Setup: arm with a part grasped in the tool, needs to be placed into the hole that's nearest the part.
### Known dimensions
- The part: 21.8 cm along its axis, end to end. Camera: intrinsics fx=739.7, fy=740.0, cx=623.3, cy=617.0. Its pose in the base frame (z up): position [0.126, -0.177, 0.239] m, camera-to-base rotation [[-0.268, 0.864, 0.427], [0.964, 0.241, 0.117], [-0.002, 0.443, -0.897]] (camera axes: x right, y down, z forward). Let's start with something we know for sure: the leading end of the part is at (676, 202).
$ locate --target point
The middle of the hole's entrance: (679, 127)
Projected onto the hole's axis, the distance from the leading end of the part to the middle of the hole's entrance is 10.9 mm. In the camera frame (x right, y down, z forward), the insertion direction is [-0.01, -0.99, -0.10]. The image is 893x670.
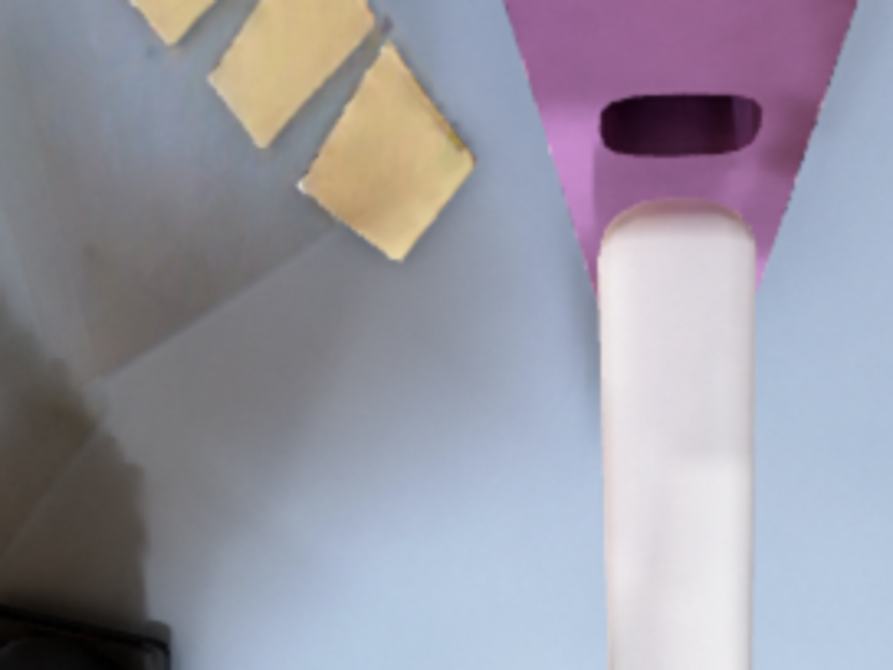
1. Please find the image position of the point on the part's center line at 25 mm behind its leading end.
(677, 406)
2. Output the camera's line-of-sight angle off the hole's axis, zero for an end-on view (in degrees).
62
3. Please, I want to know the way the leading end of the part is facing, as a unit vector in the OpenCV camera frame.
[-0.02, -0.99, -0.16]
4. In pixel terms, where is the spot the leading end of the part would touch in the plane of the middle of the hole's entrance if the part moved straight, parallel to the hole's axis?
(675, 110)
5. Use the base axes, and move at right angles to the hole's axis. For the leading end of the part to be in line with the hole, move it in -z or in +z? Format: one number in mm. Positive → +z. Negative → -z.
-3.6
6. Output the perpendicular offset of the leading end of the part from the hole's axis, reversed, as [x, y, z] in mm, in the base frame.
[1.0, 1.1, -3.6]
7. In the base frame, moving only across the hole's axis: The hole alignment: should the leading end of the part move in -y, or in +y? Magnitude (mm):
1.1 mm +y
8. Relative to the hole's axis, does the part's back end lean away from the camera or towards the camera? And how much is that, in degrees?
3° away
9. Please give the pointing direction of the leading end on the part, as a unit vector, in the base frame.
[-0.92, -0.27, -0.30]
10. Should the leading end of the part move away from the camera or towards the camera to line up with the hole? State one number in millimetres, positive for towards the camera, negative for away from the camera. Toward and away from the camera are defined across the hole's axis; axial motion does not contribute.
-3.8
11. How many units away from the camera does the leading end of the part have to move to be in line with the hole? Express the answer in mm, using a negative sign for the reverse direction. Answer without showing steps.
3.8
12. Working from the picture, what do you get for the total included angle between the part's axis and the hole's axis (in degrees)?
3
